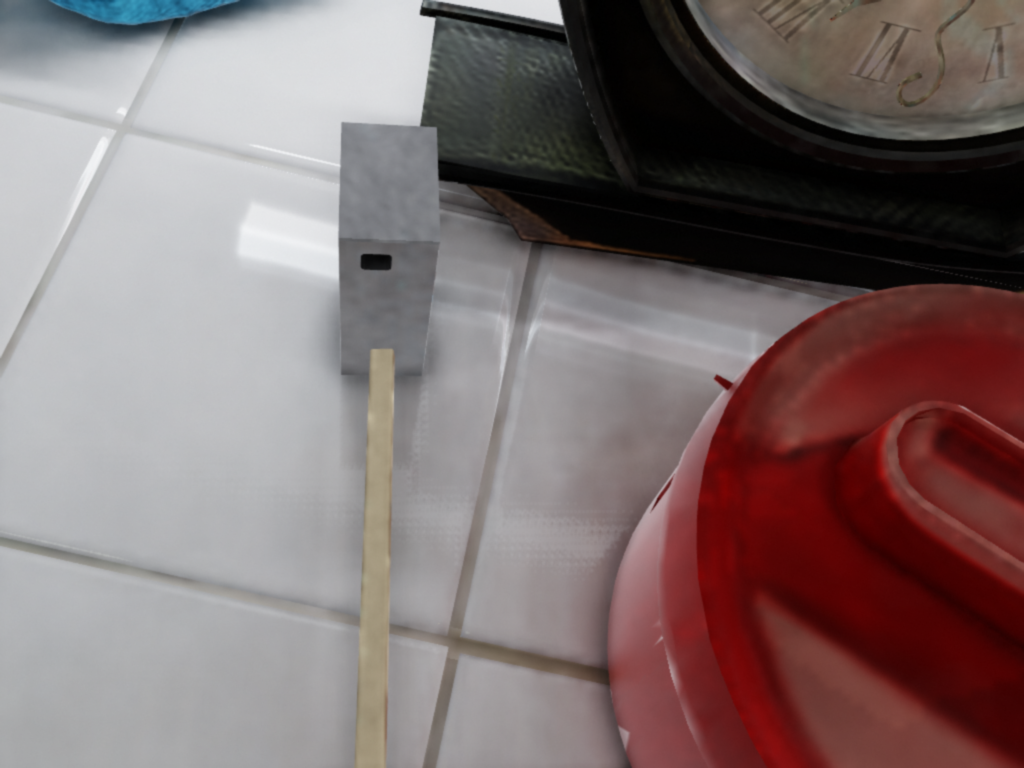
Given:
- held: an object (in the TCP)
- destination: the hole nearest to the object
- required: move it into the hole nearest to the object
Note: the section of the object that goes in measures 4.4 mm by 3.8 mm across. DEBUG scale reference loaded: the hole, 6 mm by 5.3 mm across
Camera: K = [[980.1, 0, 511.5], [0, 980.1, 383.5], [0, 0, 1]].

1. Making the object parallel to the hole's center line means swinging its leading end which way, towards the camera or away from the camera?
towards
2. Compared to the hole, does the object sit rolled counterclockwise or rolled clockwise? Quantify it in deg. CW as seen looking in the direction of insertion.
7° counterclockwise
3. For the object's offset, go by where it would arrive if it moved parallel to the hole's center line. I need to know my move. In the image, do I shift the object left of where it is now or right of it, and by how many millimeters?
Left of it, 1.3 mm
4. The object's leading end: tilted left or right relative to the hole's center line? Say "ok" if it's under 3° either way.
ok
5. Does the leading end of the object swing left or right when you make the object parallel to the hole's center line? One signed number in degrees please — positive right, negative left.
-1
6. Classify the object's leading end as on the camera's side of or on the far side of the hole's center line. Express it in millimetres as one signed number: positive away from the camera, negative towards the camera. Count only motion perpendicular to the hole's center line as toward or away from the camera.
4.4
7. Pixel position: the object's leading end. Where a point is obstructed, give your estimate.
[382, 354]
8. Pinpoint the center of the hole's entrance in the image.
[376, 262]
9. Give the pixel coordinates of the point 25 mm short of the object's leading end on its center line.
[379, 474]
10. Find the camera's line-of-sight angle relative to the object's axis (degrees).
59
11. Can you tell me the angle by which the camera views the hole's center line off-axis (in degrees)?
55
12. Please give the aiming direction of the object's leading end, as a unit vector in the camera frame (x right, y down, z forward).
[-0.04, -0.87, 0.49]
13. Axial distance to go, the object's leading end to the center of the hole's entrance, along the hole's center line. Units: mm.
17.9 mm
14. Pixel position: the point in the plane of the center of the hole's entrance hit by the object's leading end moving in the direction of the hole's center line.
[382, 275]
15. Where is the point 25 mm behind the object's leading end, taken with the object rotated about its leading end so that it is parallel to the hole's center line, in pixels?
[382, 476]
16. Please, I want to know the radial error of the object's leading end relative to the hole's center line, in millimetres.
4.6
